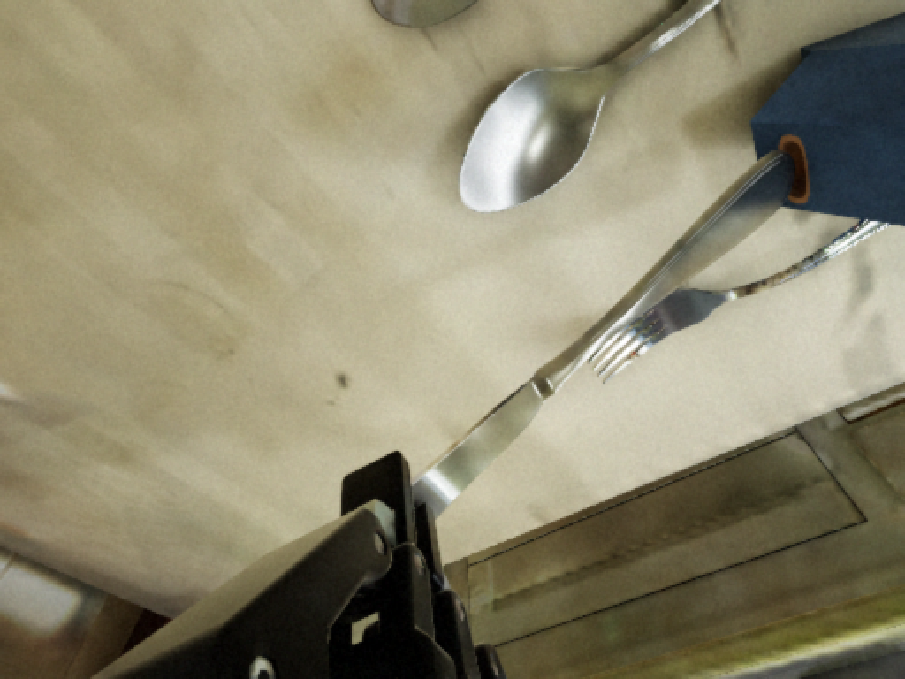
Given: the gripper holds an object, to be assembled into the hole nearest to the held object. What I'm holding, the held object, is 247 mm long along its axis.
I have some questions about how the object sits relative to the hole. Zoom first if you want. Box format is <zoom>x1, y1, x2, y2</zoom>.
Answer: <zoom>555, 20, 905, 370</zoom>
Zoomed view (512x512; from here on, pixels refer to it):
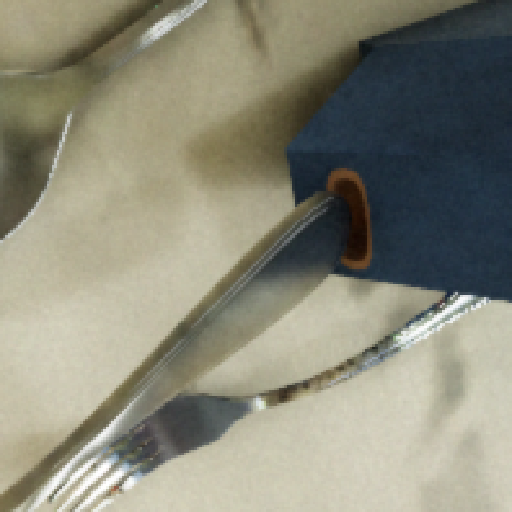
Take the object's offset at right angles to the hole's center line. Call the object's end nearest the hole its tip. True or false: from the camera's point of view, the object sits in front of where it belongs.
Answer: True
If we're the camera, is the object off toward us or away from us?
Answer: toward us
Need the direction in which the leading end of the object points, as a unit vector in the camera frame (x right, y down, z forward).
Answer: [0.75, -0.65, 0.11]
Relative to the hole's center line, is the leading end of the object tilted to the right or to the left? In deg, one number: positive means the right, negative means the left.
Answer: 7
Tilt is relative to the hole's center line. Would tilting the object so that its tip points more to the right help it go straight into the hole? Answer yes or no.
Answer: no
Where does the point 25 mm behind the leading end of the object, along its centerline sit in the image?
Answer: [271, 280]
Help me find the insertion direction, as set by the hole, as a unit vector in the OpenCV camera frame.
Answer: [0.67, -0.73, 0.12]
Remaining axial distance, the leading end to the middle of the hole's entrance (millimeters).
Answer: 4 mm
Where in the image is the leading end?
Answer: [344, 215]
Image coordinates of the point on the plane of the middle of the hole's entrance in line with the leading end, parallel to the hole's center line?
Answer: [353, 204]
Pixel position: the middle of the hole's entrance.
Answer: [349, 221]
